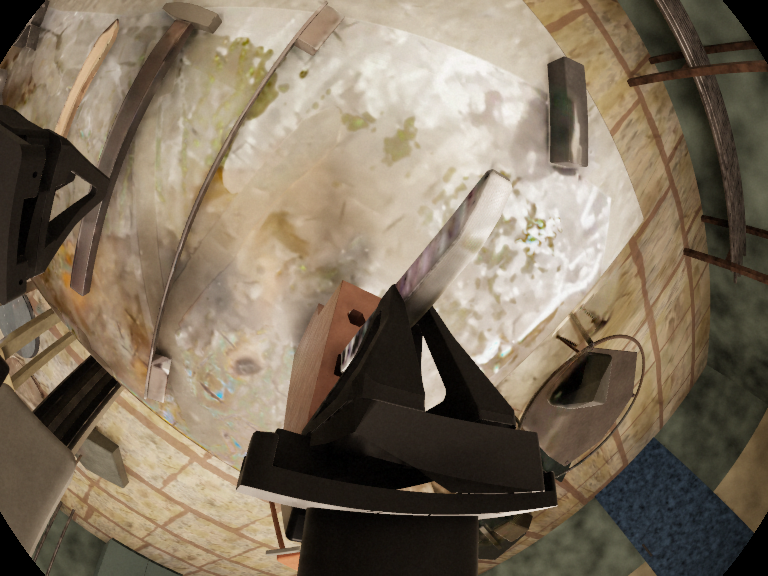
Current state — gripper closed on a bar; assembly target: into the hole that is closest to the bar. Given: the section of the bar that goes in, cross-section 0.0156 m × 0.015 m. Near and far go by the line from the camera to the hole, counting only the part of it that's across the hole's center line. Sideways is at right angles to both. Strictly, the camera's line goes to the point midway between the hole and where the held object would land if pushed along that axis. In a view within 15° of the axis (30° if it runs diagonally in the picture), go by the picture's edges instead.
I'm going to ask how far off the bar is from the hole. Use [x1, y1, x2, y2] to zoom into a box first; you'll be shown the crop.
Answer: [300, 310, 400, 410]
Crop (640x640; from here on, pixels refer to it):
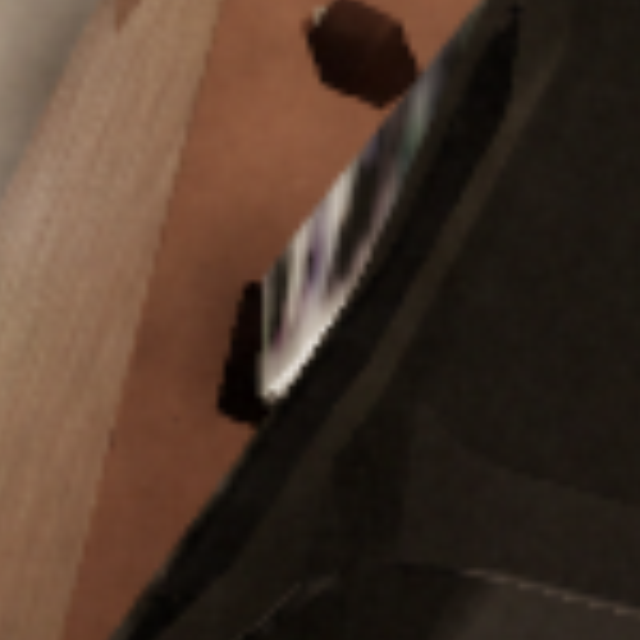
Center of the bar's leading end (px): [326, 351]
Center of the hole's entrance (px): [299, 370]
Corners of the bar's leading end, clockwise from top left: [258, 274], [391, 296], [394, 428], [257, 409]
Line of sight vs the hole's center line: 34°
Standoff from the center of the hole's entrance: 3.5 mm
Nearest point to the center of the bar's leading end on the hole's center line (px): [313, 357]
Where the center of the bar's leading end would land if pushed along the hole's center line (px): [311, 364]
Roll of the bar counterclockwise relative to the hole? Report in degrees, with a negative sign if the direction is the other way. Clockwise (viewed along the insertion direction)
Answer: 11
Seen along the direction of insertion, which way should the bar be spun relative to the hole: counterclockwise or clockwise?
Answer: It should be spun clockwise.
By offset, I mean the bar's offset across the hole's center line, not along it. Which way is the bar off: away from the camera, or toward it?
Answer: away
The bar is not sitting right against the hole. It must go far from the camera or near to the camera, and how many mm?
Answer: Near to the camera, by 1.8 mm.
